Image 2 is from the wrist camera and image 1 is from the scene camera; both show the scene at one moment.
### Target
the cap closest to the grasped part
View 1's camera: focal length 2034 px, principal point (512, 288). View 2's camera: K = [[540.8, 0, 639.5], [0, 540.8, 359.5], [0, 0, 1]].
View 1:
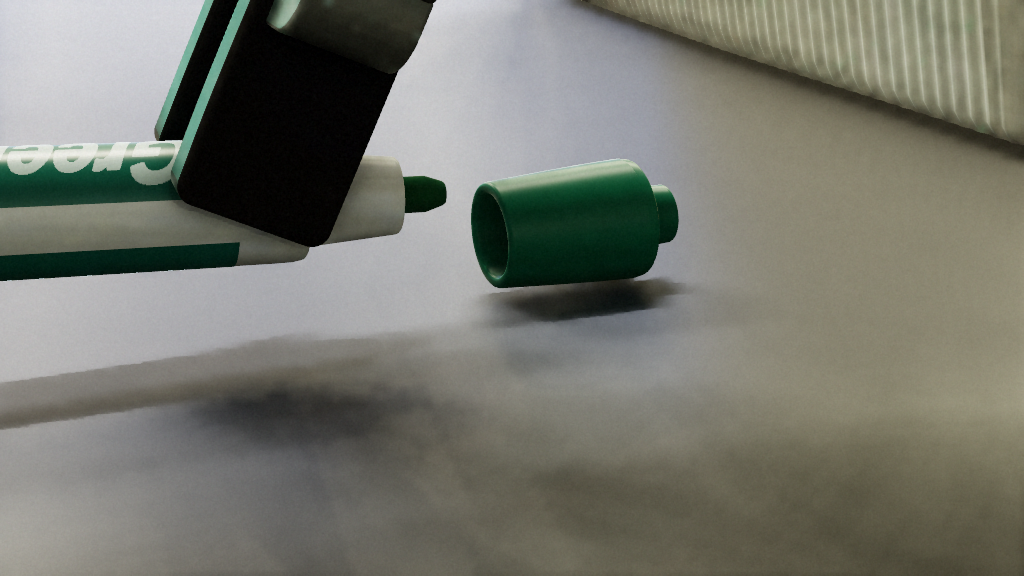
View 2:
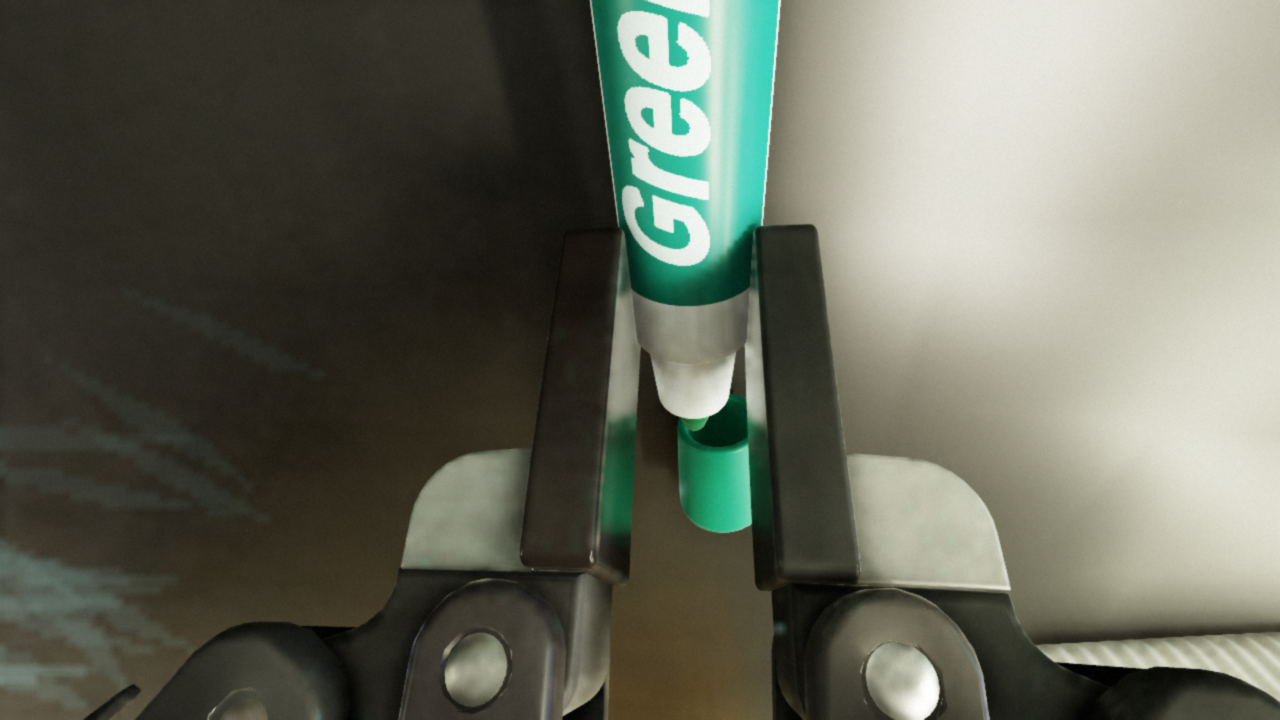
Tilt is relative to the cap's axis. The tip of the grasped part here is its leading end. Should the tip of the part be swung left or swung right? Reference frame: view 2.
It should be swung right.
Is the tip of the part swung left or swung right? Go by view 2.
It's swung left.
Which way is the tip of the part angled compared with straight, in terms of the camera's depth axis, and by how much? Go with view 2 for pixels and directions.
Away from the camera, 4°
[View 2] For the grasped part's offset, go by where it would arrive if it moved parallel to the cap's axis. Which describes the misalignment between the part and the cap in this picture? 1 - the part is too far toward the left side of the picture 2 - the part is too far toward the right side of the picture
1
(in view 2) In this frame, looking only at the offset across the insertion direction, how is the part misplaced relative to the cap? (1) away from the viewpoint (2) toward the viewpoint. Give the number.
2
